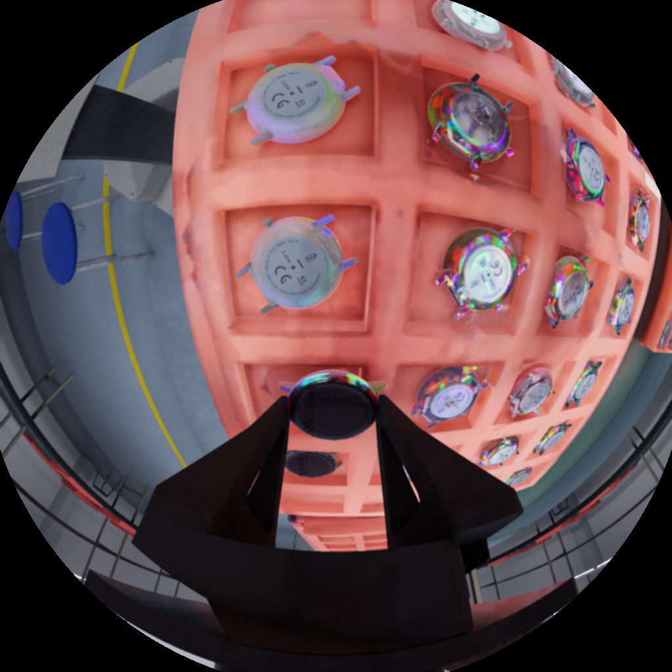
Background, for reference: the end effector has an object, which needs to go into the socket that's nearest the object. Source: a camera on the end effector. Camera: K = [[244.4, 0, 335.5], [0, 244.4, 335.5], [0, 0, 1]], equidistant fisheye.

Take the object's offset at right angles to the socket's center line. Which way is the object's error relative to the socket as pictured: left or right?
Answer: Right

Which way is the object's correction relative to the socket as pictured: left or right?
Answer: Left

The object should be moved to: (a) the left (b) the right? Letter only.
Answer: a

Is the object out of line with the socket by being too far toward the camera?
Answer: Yes

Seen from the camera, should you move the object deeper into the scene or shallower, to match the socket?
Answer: Deeper

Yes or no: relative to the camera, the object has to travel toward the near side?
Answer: No
